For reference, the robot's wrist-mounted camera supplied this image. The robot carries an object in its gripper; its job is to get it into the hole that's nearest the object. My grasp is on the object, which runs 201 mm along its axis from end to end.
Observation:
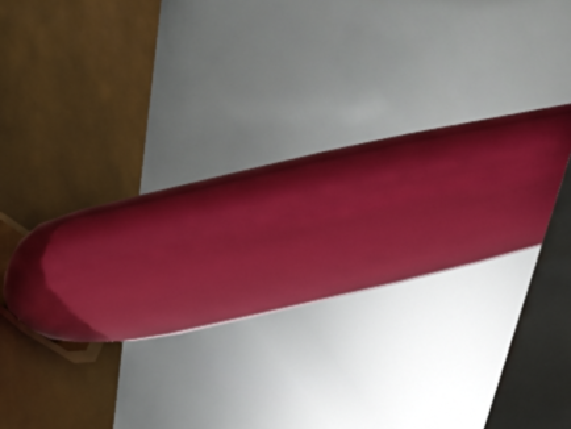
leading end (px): [19, 300]
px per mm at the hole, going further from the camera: 5.9
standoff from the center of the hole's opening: 1 mm
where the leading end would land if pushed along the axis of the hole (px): [10, 302]
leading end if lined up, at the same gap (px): [41, 282]

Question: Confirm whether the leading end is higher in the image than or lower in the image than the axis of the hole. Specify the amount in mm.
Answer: lower, 1 mm

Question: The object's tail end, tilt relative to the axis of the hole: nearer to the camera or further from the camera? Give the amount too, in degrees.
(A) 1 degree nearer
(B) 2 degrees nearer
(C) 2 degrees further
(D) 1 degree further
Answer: B

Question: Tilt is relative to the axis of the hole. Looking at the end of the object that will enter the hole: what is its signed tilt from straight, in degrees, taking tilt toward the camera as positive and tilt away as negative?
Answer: -2°

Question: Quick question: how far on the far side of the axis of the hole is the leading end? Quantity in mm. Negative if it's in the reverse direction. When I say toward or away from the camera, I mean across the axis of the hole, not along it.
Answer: -4

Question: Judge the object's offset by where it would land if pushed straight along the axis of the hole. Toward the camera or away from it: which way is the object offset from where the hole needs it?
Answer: Toward

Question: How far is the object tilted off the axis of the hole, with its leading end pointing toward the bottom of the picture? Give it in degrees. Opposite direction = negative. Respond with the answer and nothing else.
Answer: -2
